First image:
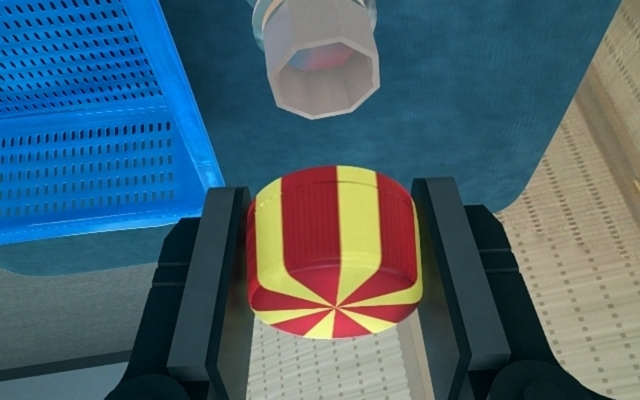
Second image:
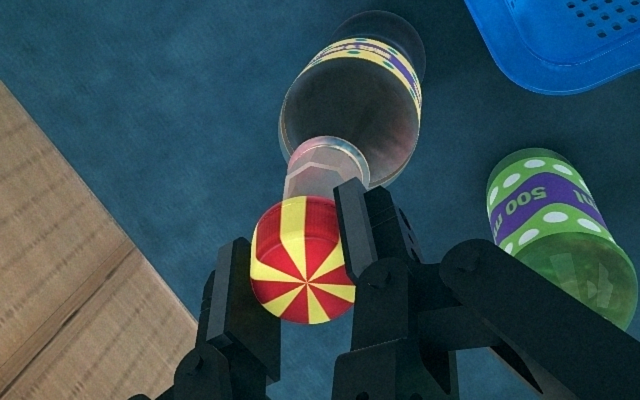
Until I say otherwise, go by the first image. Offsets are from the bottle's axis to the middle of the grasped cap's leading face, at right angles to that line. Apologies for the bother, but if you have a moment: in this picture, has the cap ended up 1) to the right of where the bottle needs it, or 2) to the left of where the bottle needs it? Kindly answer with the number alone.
2

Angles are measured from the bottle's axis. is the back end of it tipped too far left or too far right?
left

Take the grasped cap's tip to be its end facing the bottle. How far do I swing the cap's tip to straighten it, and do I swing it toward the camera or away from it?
8°, toward the camera
